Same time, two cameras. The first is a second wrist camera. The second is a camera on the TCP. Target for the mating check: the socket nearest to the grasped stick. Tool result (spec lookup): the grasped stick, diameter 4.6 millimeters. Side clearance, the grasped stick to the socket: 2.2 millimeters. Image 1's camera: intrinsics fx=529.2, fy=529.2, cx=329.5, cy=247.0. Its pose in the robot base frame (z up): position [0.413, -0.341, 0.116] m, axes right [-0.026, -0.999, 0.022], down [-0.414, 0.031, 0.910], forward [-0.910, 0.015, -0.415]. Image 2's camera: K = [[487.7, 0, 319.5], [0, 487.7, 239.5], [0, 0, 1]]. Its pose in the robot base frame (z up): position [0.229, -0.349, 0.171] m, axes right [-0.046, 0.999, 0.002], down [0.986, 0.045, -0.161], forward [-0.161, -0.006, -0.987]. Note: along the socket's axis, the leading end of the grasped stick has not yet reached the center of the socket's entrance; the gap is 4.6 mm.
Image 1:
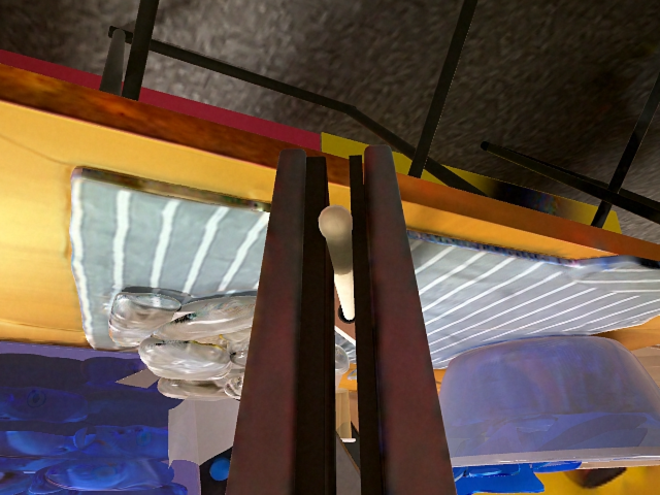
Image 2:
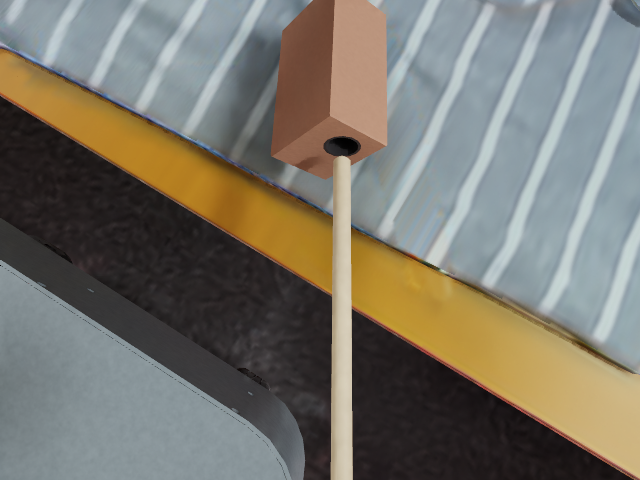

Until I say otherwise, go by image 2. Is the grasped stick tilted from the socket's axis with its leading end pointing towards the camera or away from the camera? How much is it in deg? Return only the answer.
Away, 1 degree

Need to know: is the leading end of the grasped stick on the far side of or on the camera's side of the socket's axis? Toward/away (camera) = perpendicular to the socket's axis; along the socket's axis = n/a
Camera's side

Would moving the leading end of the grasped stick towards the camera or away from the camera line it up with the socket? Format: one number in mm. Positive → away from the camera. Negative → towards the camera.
+1.6

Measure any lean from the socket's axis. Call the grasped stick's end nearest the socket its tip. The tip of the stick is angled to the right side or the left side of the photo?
It is angled to the left side.

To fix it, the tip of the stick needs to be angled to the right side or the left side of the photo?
It needs to be angled to the right side.
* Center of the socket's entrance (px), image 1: (349, 312)
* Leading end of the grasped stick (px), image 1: (349, 314)
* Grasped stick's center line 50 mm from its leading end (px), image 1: (347, 304)
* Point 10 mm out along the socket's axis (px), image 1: (349, 310)
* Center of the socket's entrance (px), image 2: (342, 146)
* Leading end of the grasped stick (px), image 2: (341, 158)
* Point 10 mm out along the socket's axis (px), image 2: (341, 179)
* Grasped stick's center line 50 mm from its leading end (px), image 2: (341, 346)
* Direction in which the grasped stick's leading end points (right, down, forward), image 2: [0.02, -0.93, 0.38]
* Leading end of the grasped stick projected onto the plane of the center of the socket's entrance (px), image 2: (342, 143)
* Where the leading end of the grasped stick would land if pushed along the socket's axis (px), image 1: (349, 315)

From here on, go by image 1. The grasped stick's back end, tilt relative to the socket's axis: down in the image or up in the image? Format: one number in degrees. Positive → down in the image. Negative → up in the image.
+1

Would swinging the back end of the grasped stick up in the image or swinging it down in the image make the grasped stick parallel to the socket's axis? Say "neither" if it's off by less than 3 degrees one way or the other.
neither
